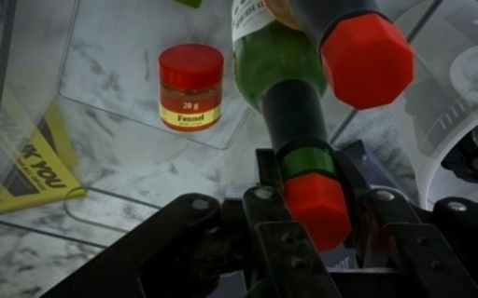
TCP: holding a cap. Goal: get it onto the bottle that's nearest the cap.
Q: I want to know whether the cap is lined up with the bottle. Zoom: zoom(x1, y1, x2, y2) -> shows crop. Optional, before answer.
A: zoom(230, 140, 360, 270)
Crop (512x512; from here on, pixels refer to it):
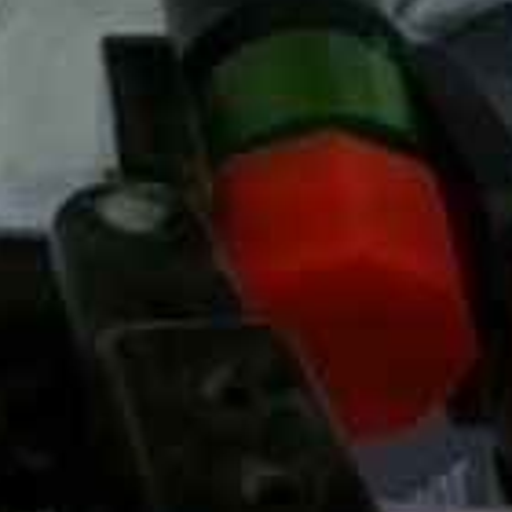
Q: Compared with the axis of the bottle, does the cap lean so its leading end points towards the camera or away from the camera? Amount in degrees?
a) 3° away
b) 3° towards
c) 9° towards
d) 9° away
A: a
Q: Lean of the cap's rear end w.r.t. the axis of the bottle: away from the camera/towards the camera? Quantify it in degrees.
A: 3° towards
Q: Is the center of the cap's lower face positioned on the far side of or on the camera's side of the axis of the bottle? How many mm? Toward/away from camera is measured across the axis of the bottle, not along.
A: 1 mm to the far side
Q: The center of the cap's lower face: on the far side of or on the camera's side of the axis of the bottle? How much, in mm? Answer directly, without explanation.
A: 1 mm to the far side
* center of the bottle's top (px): [318, 196]
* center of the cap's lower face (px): [310, 237]
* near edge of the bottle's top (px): [299, 116]
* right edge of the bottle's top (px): [430, 172]
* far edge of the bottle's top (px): [335, 270]
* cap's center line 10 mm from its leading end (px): [328, 319]
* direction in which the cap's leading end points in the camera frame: [-0.02, -0.59, 0.81]
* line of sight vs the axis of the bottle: 46°
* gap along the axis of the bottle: 4 mm
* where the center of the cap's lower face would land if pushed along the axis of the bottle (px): [303, 204]
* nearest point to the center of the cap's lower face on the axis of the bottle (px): [326, 229]
